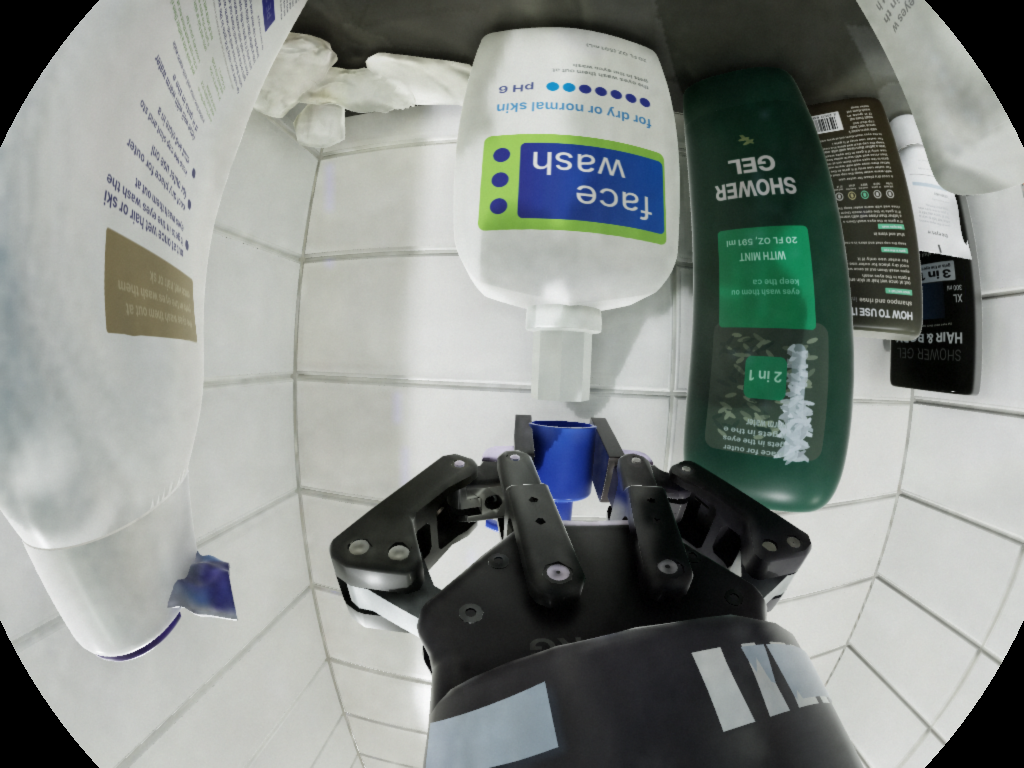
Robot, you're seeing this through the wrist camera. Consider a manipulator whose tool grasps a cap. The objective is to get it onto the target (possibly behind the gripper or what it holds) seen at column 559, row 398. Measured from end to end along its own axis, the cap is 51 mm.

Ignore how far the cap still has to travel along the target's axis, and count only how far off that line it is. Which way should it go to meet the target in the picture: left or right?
Left
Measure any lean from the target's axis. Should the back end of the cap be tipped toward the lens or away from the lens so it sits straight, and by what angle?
Away from the lens, 3°
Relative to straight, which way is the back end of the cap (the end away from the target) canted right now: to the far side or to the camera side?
Camera side
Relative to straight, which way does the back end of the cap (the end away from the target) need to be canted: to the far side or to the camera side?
Far side
